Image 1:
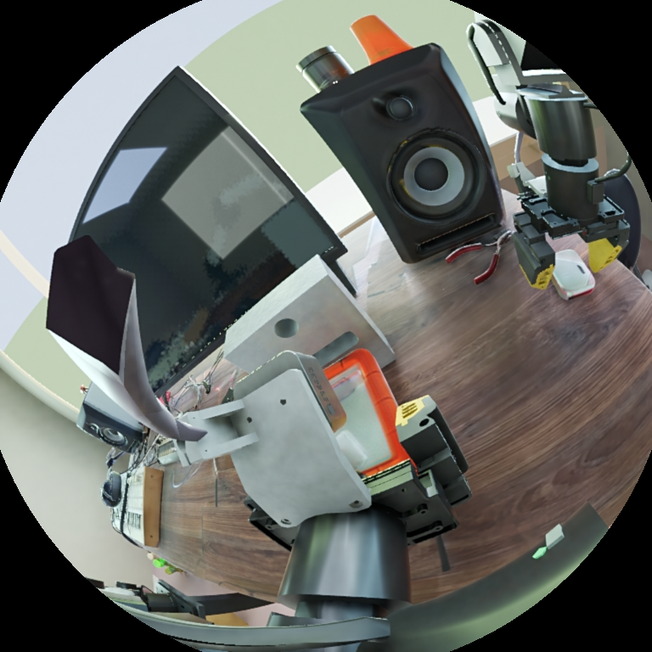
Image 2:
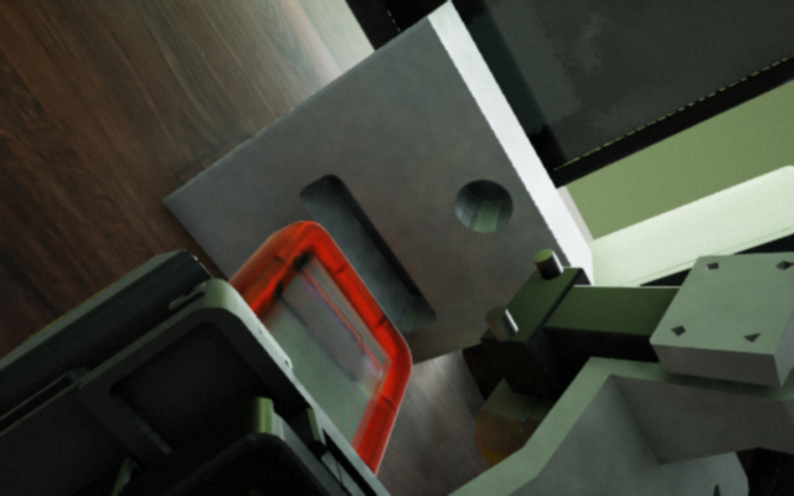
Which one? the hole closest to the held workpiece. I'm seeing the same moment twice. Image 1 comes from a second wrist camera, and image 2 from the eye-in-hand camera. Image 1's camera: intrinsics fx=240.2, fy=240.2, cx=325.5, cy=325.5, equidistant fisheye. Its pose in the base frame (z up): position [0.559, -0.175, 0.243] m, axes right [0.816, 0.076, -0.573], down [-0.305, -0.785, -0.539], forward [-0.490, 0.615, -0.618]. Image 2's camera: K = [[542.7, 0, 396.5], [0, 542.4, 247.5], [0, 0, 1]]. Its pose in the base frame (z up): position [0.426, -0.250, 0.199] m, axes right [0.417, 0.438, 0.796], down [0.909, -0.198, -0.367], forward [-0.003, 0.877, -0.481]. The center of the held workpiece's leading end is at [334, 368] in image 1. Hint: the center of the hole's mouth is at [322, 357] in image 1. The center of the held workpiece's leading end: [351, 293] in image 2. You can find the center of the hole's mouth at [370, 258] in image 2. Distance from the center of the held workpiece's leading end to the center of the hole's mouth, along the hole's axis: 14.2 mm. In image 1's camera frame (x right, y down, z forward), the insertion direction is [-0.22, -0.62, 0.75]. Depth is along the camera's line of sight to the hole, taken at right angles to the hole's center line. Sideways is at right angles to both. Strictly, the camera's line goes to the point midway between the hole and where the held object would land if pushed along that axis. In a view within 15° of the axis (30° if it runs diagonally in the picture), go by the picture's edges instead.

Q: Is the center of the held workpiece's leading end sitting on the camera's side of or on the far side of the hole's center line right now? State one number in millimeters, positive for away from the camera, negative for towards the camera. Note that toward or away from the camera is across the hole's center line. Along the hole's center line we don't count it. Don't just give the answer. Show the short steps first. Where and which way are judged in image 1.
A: Image 1: leading end at [334, 368], hole at [322, 357]
Image 2: leading end at [351, 293], hole at [370, 258]
Let g be the gap along the axis, d the offset away from image 1's camera, and s the offset to the right in image 1
s ≈ 8.1 mm
In image 1 it looks 14.2 mm out along the axis: 0.75 g + 0.66 d - 0.01 s = 14.2
In image 2 it looks 0.3 mm across the axis (right is positive): -0.81 d + 0.59 s = 0.3
Solving: g = 14.2 mm, d = 5.5 mm
Final answer: 5.5
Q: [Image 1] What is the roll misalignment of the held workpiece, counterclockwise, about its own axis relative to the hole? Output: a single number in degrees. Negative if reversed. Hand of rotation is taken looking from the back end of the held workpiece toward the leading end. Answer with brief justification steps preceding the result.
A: Across its leading end, its midline runs from [308, 384] to [362, 350]
Matched to the hole, that would run from [309, 384] to [362, 350]
So it's rolled about 1° clockwise
Final answer: -1
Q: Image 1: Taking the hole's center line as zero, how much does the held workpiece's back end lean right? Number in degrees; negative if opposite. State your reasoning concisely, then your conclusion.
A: Leading end at [334, 368]
50 mm back along its center line: [348, 409]
If it were straight, that would be at [348, 409]
The difference has a component of 0.2 px left
At about 1.13 px/mm, that's 0.2 / 1.13 = 0.2 mm
Its back end leans asin(0.2 / 50) = 0° that way
Final answer: 0
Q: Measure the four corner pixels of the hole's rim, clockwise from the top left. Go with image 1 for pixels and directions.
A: [286, 372], [349, 329], [360, 341], [299, 381]
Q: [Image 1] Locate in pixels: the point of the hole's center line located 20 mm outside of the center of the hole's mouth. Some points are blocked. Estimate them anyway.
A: [327, 372]
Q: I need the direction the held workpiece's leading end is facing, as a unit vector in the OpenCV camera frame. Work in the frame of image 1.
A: [-0.22, -0.63, 0.75]
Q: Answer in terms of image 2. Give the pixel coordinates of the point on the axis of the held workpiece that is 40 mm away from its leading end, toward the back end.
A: [315, 356]
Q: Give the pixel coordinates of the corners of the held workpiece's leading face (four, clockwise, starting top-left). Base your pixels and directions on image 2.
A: [288, 237], [322, 220], [411, 345], [377, 356]
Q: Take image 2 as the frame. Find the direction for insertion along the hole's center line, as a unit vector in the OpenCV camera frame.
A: [0.26, -0.51, 0.82]
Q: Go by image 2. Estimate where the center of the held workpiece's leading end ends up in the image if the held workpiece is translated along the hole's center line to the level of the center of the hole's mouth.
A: [361, 274]
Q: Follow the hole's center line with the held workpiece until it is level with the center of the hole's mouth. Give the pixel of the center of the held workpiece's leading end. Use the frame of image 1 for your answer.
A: [331, 358]
